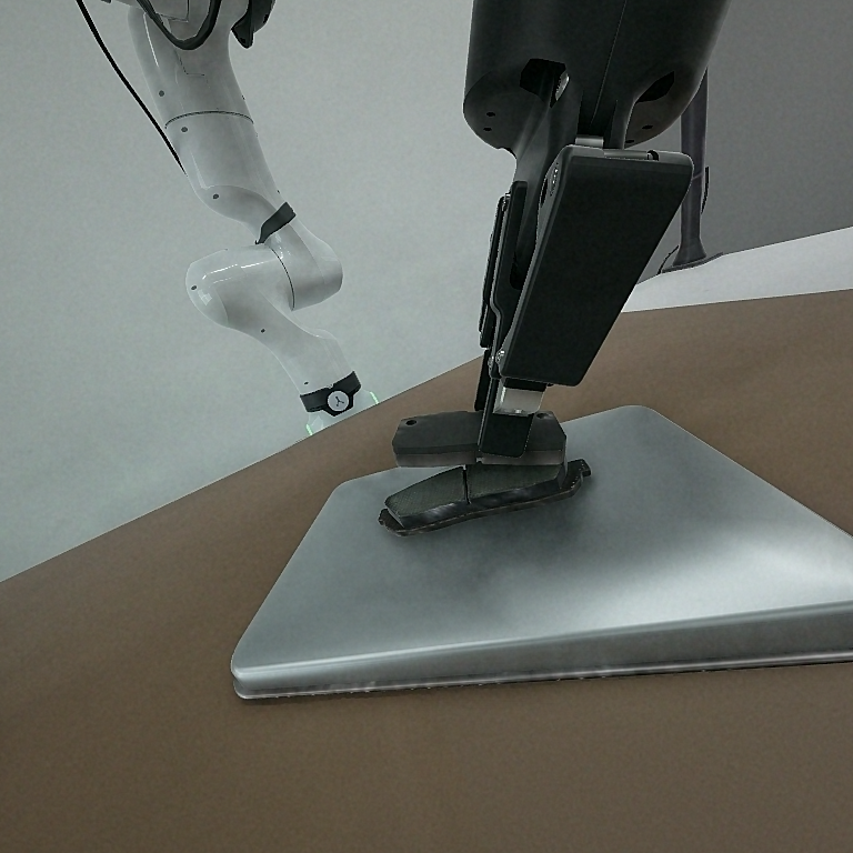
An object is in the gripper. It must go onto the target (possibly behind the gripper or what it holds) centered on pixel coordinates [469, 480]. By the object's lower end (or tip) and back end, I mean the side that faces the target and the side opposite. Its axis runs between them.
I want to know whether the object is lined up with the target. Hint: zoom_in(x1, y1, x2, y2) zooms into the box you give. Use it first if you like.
zoom_in(350, 250, 760, 660)
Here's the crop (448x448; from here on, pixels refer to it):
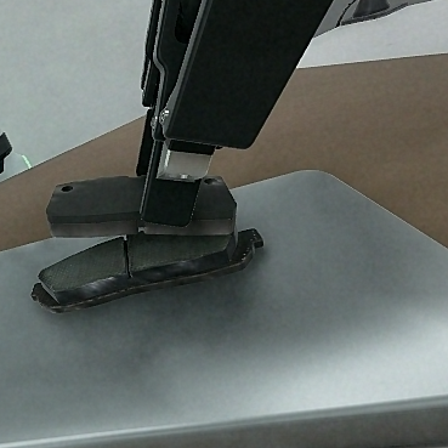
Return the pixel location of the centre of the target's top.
(131, 251)
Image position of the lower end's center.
(137, 222)
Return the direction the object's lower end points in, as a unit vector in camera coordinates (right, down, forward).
[0.13, 0.88, 0.45]
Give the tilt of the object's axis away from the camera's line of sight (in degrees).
57°
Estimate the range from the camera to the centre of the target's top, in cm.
16.8 cm
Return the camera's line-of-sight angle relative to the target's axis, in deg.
56°
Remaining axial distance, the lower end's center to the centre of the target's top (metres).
0.0115 m
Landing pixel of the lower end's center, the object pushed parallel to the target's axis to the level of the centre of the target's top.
(144, 240)
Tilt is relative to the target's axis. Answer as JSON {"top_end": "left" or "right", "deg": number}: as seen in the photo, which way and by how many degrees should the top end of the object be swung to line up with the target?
{"top_end": "left", "deg": 13}
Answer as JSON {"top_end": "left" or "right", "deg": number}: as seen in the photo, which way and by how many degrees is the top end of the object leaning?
{"top_end": "right", "deg": 13}
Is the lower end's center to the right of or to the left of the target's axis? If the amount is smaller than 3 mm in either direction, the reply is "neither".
right
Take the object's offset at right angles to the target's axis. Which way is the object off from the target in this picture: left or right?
right
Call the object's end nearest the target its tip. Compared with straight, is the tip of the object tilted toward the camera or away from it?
The tip is tilted 5° away from the camera.
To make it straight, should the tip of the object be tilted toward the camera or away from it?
The tip should be tilted 5° toward the camera.
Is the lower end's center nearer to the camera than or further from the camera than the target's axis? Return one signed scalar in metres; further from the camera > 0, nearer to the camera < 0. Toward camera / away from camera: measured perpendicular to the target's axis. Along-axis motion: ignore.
+0.0057
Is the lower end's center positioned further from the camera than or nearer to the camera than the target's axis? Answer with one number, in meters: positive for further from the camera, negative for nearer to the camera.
+0.0057
